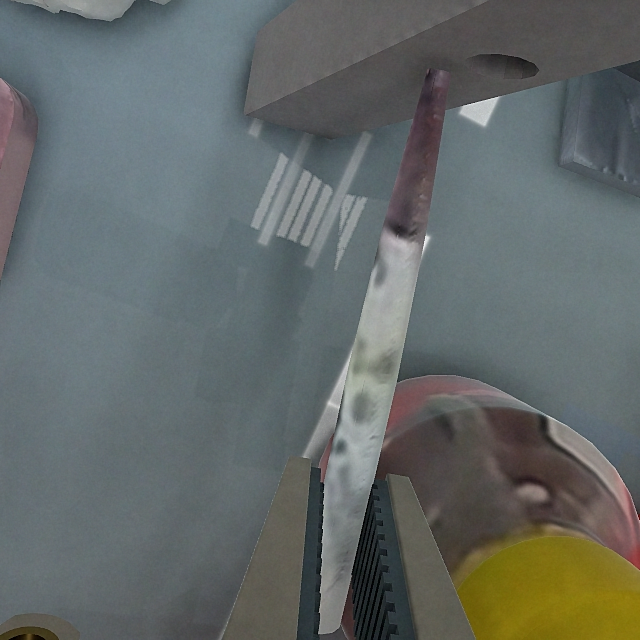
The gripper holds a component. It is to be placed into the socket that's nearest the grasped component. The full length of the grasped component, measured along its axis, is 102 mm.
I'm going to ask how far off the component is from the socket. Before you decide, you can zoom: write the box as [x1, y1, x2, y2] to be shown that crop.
[250, 0, 580, 330]
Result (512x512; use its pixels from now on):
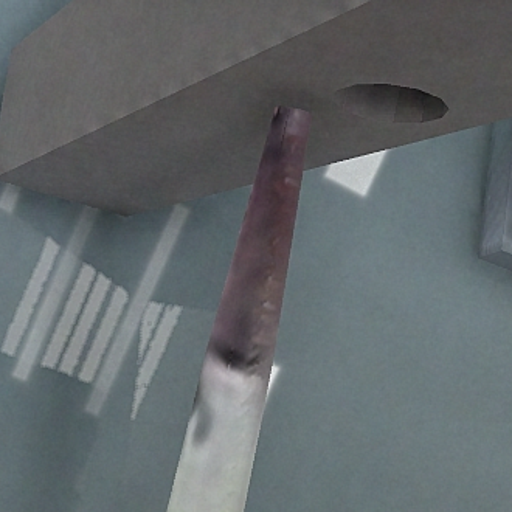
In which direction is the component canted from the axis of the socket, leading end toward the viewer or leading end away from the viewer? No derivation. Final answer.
Toward
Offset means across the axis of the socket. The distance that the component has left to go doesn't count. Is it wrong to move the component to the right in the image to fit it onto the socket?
No
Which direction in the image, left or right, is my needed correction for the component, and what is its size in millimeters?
Right, 9.2 mm
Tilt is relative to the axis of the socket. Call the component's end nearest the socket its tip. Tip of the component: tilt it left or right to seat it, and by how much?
Left by 2°
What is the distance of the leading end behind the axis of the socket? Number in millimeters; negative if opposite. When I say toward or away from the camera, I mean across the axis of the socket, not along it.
1.4
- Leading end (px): [293, 111]
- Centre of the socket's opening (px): [389, 104]
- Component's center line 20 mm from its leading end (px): [250, 306]
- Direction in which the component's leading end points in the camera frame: [0.19, -0.96, -0.22]
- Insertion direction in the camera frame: [0.18, -0.98, -0.07]
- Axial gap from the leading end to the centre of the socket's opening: 1.3 mm
